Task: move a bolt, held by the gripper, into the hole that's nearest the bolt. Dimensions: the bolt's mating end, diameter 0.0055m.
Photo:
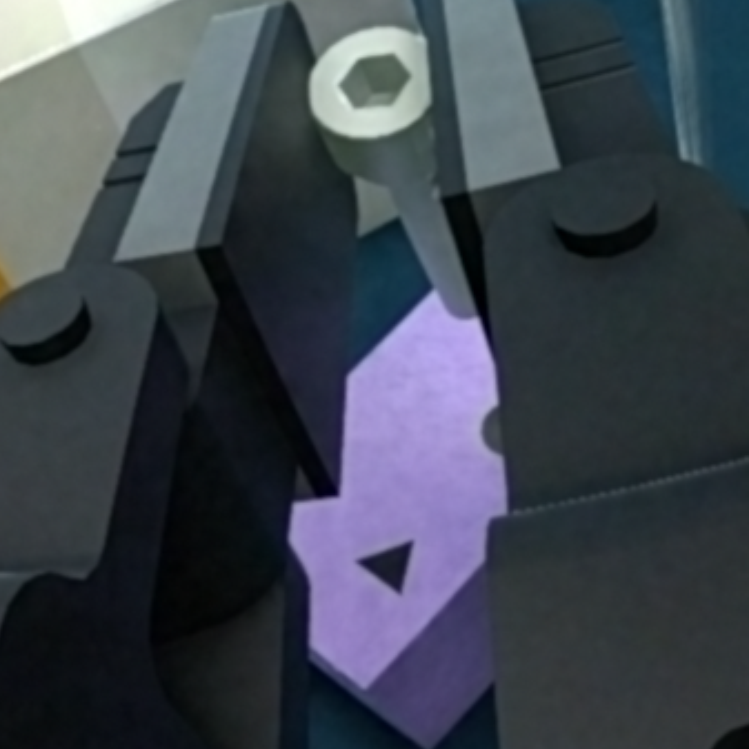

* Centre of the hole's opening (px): (515, 427)
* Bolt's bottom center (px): (467, 299)
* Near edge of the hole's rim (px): (526, 455)
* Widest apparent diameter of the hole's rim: 71 px
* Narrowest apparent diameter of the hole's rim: 57 px
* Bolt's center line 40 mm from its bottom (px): (378, 92)
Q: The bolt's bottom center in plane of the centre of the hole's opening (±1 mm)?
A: No
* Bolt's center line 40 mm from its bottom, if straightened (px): (375, 26)
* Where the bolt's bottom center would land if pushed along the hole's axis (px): (518, 439)
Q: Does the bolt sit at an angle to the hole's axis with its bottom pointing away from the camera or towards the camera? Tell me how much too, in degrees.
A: Away, 12°
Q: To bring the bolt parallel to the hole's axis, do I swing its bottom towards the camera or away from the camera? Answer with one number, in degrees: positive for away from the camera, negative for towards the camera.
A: -12
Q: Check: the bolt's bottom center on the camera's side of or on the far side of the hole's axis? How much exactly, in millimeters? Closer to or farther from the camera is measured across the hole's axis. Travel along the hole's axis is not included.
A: Camera's side, 2.1 mm
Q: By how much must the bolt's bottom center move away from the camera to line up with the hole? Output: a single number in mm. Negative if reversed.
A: 2.1
